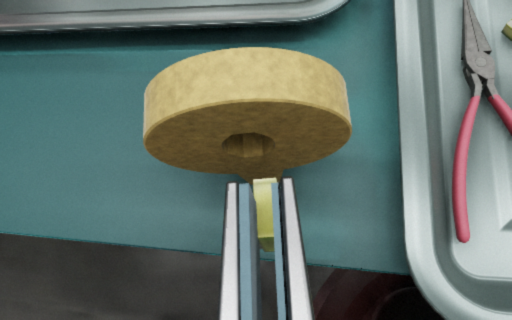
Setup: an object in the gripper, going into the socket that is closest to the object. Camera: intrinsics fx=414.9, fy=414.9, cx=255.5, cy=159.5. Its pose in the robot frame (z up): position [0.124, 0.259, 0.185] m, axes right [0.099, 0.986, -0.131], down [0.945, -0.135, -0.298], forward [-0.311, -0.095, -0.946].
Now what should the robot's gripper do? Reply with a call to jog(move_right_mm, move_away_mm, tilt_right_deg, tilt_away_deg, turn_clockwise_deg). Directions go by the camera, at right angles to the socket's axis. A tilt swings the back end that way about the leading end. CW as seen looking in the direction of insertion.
jog(-6.2, -2.5, 1, 5, 0)
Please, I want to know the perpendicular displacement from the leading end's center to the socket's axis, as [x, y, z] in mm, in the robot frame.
[-0.2, -5.9, 3.1]
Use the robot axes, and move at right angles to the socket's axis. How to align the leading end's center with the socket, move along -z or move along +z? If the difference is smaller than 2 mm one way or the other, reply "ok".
+z
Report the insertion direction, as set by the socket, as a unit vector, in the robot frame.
[-1.00, 0.04, 0.00]
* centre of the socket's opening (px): (248, 145)
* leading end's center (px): (268, 189)
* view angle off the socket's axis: 70 degrees
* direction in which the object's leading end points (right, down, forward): [-0.04, -0.92, 0.39]
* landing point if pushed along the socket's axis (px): (265, 147)
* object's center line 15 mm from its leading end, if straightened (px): (271, 230)
